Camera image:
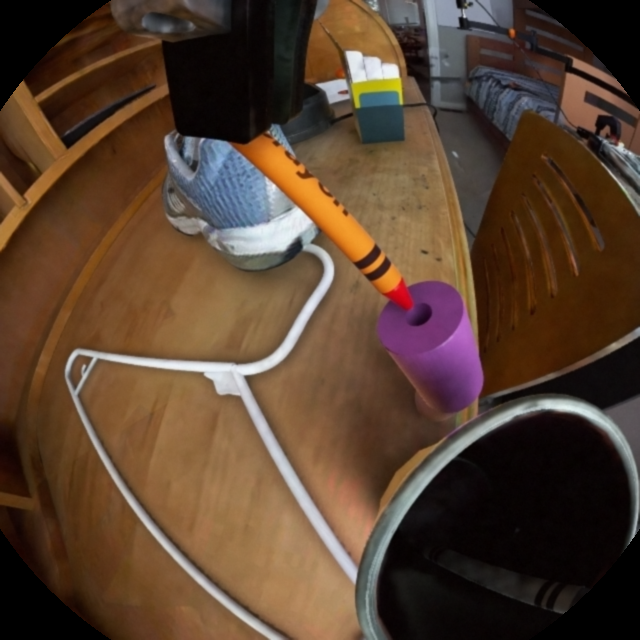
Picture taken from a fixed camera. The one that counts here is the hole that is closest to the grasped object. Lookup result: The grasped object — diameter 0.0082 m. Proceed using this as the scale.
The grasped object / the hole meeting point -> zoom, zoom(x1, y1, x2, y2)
zoom(330, 250, 440, 360)
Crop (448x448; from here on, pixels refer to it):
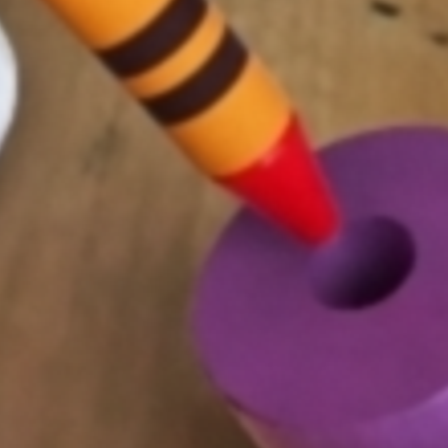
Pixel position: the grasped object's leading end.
(324, 232)
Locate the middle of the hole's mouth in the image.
(360, 262)
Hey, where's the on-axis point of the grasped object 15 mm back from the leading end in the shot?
(211, 95)
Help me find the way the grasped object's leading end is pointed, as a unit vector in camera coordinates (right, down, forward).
[0.68, 0.60, 0.42]
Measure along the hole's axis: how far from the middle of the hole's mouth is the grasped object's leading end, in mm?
2.4 mm
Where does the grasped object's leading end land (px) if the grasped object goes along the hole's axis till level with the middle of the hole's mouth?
(335, 252)
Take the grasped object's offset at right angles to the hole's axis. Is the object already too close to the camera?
No
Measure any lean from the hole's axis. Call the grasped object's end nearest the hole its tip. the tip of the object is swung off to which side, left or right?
right
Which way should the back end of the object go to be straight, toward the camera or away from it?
Toward the camera, by 6°.
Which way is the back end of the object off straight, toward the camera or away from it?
Away from the camera, by 6°.
